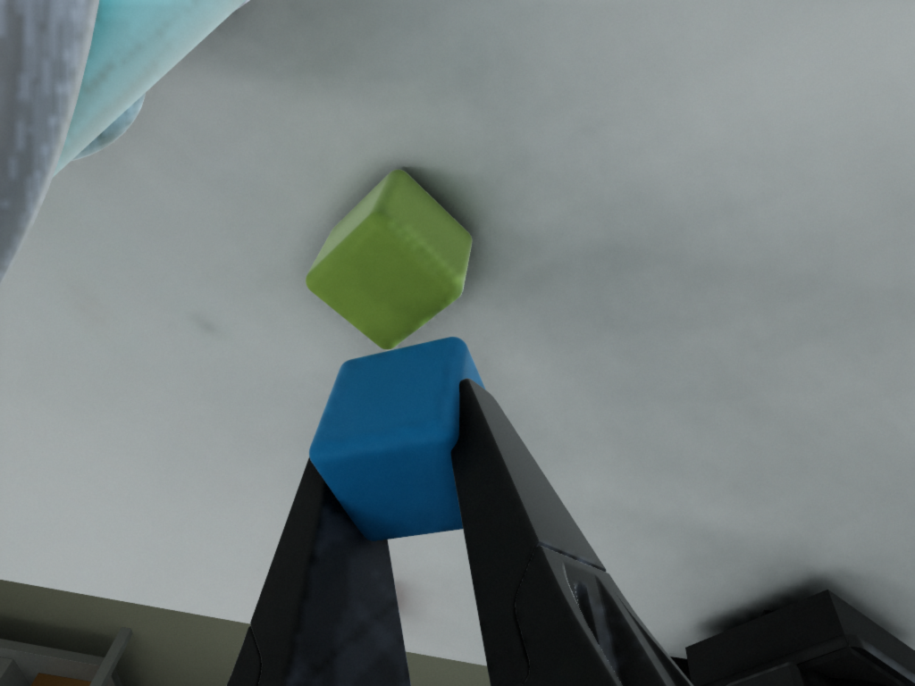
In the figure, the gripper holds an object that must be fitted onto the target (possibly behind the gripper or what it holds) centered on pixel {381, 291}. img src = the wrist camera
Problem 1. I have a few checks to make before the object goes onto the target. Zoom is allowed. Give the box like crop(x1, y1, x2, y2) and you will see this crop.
crop(140, 150, 650, 660)
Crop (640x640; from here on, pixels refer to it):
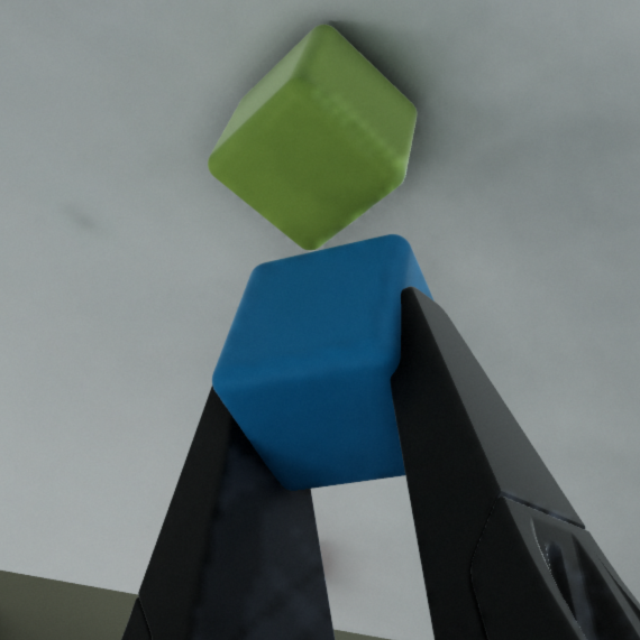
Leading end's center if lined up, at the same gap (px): (278, 241)
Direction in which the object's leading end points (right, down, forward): [0.10, -0.61, 0.79]
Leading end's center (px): (355, 302)
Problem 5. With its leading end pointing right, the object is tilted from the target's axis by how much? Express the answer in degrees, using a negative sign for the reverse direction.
-1
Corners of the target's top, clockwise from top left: (201, 171), (296, 82), (405, 183), (308, 258)
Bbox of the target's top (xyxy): [201, 82, 405, 258]
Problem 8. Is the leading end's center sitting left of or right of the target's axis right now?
Right
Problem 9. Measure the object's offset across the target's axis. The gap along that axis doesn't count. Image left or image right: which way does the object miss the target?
Image right
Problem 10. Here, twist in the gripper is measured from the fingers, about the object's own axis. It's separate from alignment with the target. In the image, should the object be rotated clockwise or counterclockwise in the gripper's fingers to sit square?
counterclockwise
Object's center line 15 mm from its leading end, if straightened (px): (340, 370)
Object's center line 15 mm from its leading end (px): (341, 371)
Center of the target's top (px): (302, 177)
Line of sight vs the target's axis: 35 degrees
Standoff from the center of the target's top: 18 mm
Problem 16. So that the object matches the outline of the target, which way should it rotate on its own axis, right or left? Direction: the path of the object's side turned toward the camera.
Left
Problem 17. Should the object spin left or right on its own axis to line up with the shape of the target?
Left
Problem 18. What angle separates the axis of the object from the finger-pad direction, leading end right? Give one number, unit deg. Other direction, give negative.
1
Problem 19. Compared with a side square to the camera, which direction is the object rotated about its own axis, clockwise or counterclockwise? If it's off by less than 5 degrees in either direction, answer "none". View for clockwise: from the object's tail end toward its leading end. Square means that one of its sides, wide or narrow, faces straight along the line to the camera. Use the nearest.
Counterclockwise
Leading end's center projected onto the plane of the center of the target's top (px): (371, 234)
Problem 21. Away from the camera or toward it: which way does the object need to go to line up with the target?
toward
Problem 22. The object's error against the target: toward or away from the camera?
Away
